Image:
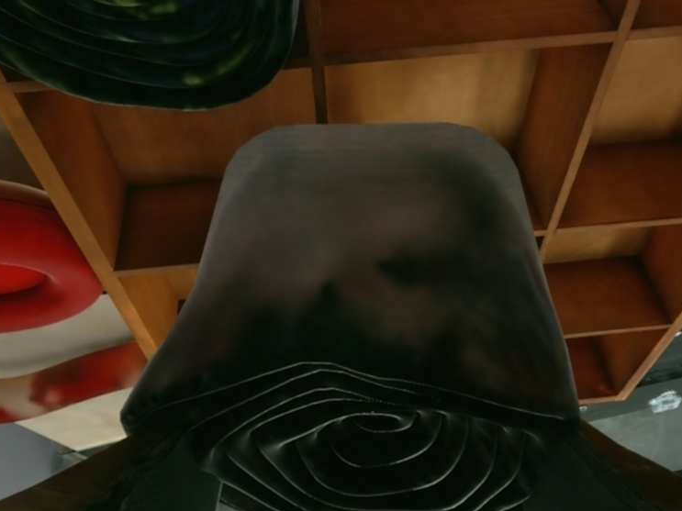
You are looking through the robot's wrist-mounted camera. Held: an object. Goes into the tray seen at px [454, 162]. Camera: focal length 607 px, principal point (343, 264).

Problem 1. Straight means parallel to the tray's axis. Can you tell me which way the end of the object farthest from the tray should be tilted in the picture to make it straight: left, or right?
Right
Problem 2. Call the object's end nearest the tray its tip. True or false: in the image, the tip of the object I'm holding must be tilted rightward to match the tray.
False
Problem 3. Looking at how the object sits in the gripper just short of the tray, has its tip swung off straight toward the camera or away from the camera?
Its tip has swung 7° away from the camera.
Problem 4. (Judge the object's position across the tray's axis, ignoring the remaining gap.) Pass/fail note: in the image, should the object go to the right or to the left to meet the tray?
To the right
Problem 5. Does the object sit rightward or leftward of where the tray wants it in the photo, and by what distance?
Leftward, 30.7 mm
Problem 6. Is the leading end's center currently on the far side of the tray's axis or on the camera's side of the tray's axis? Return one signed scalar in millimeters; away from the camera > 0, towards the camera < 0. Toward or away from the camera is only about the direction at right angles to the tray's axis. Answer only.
-11.1
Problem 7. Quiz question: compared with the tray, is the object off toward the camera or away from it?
Toward it
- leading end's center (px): (368, 240)
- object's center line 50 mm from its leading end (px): (366, 393)
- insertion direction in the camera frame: [-0.09, -0.79, 0.60]
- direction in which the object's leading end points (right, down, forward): [0.03, -0.74, 0.67]
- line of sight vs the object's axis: 45°
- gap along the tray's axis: 33.1 mm
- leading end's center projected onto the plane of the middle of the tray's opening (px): (355, 161)
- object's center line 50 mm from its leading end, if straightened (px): (393, 401)
